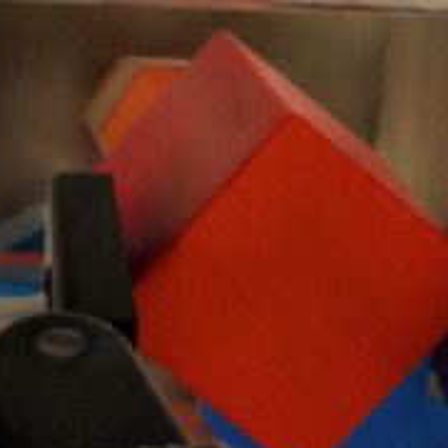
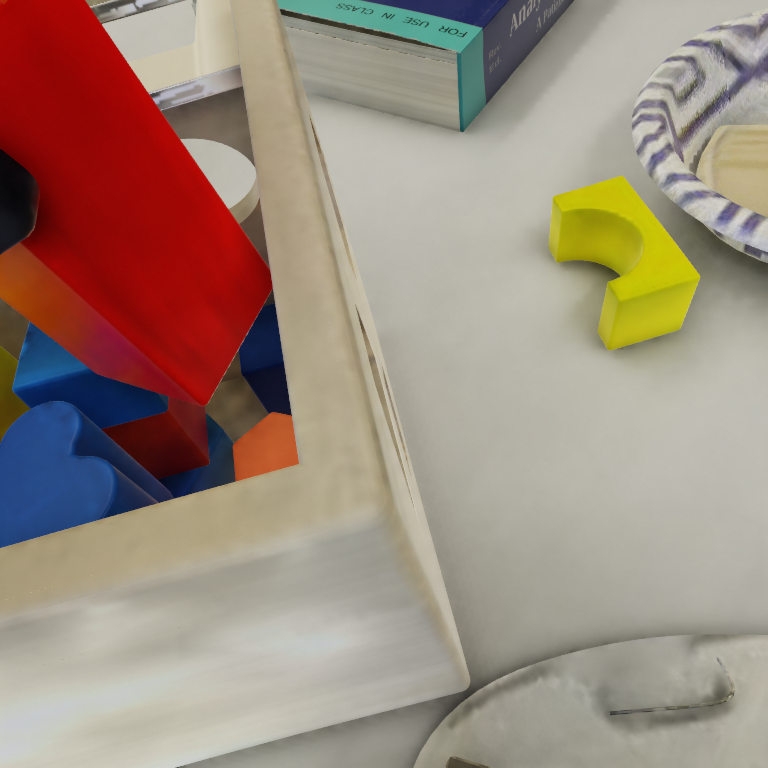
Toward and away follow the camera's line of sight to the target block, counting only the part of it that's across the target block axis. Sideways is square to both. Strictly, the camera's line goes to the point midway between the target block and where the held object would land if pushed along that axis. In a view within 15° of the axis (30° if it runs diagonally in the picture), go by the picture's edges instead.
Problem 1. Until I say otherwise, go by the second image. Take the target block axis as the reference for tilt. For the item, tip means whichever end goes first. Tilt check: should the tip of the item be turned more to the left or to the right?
left
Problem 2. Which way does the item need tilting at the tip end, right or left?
Left
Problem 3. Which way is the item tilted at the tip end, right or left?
Right
